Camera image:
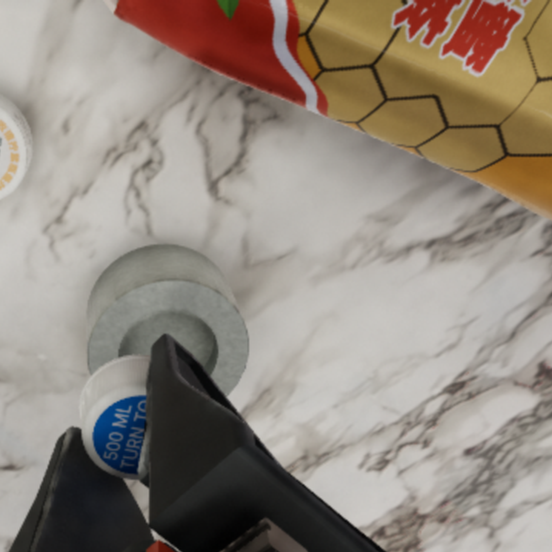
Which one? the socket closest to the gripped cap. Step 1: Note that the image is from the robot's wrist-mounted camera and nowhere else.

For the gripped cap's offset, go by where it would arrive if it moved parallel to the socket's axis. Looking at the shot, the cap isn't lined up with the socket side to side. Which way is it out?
Left
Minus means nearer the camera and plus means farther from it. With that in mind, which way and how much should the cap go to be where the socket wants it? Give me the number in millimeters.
+9.2 mm
